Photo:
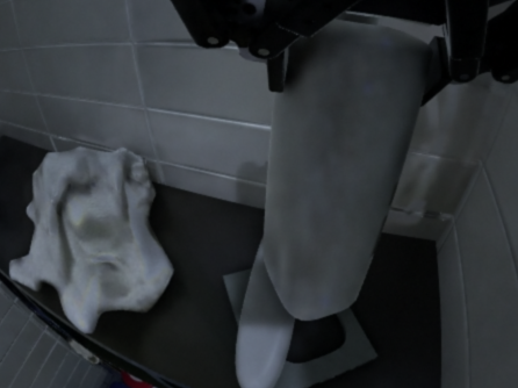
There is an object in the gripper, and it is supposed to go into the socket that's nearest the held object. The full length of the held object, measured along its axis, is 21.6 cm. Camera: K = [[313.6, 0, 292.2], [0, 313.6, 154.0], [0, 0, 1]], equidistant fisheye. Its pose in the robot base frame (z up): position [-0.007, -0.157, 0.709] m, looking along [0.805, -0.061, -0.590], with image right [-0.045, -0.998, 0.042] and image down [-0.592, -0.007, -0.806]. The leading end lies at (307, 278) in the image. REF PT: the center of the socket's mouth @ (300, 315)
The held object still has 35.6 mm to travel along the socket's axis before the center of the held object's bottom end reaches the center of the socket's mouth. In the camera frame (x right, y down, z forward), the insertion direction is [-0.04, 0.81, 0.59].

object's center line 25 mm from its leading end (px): (311, 256)
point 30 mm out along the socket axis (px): (303, 299)
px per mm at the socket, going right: 1.2
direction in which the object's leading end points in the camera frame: [-0.09, 0.88, 0.46]
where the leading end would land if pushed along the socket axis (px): (304, 298)

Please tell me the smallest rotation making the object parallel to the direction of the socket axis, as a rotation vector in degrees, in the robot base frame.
[-3, -8, 0]

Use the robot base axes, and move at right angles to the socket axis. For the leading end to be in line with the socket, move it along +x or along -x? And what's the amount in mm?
15.9 mm -x

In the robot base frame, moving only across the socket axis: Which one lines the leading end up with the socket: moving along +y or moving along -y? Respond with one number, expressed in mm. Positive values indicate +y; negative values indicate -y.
4.0

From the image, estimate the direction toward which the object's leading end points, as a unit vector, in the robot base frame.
[-0.14, 0.06, -0.99]

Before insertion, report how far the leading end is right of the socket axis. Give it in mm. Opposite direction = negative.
0.8

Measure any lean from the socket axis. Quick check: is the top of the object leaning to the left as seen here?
No.

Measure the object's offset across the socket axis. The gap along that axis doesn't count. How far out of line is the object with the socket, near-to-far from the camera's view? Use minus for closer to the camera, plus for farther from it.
+16.4 mm

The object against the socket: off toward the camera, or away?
away

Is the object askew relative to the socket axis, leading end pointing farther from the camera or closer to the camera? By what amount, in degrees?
9 degrees closer

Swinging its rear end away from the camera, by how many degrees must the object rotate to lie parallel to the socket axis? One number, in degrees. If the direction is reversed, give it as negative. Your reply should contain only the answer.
-9

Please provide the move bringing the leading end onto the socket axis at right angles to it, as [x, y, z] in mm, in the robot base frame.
[-15.9, 4.0, 0.0]
